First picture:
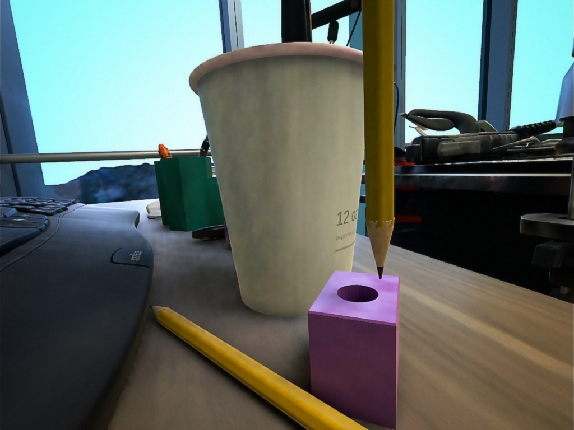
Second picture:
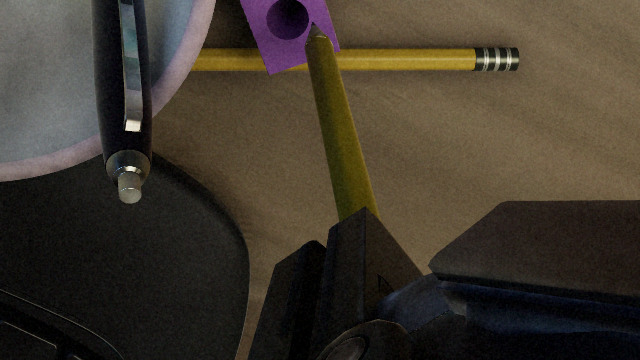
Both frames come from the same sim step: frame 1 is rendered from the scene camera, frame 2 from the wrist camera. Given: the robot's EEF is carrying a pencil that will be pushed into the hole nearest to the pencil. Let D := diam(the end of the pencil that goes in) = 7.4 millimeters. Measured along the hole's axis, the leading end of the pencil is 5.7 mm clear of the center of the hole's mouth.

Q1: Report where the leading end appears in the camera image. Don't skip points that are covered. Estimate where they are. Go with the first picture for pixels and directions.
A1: (380, 278)
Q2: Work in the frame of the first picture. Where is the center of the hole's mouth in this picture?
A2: (357, 293)
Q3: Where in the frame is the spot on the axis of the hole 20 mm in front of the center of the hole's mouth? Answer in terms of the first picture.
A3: (356, 227)
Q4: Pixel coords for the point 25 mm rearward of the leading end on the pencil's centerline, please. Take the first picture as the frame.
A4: (379, 190)
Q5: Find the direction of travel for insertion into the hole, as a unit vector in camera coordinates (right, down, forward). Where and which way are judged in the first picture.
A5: [0.06, 0.99, 0.16]
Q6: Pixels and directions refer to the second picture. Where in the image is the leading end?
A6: (312, 22)
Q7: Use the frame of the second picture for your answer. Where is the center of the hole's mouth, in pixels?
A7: (287, 19)
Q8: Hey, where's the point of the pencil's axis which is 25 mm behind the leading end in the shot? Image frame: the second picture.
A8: (322, 62)
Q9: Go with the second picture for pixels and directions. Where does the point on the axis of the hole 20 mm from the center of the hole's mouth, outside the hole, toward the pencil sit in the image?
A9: (291, 45)
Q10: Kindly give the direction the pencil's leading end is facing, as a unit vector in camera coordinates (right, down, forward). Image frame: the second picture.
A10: [-0.10, -0.57, 0.82]
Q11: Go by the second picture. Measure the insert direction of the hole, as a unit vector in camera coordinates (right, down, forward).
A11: [-0.08, -0.51, 0.85]
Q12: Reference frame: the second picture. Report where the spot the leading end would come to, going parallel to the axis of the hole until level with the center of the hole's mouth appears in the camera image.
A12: (311, 16)
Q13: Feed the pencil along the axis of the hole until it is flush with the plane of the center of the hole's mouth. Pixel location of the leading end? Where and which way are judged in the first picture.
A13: (380, 297)
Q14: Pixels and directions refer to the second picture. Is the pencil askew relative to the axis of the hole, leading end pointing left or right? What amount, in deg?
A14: 1 degree left
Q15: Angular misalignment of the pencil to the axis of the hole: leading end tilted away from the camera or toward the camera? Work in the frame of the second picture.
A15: Toward
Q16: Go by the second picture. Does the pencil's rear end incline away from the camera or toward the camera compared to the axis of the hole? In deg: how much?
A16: 4 degrees away
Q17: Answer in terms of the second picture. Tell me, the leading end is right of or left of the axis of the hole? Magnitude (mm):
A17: 6.7 mm right
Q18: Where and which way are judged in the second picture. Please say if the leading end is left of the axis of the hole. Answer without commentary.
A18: No
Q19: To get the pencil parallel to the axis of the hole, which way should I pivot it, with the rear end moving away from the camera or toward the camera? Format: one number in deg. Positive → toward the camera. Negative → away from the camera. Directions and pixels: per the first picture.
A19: -4
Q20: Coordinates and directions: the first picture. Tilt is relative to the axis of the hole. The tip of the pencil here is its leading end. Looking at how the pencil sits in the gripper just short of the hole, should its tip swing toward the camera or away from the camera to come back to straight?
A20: Its tip should swing 4° toward the camera.
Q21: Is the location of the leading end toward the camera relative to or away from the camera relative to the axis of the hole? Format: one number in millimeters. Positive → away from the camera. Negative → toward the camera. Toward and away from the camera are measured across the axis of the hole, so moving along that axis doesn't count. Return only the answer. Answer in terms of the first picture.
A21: -2.1
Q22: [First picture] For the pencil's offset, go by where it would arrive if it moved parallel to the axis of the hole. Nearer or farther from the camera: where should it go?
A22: farther
